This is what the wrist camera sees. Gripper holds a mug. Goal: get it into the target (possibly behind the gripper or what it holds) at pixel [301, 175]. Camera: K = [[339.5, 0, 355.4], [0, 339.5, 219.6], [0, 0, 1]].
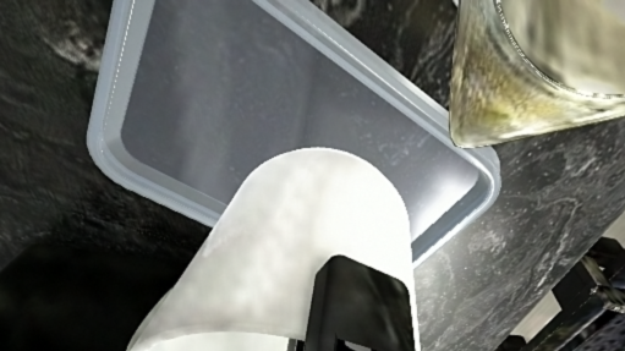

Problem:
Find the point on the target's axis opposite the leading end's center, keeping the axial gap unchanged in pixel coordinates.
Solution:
(290, 223)

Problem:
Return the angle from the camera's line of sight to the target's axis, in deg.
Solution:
33 degrees

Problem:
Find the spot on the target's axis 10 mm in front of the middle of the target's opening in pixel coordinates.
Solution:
(299, 185)

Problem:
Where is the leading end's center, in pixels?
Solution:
(325, 213)

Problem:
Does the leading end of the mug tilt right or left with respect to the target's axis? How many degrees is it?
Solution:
Right, 4 degrees

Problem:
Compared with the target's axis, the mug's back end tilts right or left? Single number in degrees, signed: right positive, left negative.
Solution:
-4

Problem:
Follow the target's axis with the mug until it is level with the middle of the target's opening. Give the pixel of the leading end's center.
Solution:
(331, 166)

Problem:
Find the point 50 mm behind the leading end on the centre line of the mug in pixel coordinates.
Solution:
(305, 297)

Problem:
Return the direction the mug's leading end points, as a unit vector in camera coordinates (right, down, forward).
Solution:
[0.07, -0.61, 0.79]

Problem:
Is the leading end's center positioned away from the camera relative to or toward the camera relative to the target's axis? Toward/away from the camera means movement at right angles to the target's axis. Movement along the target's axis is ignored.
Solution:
Toward

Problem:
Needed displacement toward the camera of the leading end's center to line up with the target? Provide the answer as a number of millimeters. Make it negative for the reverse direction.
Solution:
-10

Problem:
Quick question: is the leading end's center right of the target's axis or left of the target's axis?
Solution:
Right

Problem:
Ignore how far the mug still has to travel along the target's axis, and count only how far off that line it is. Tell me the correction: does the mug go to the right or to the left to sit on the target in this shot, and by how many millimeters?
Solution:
To the left, 16 millimeters

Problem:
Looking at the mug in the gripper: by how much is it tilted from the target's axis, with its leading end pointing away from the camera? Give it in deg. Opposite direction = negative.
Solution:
+1
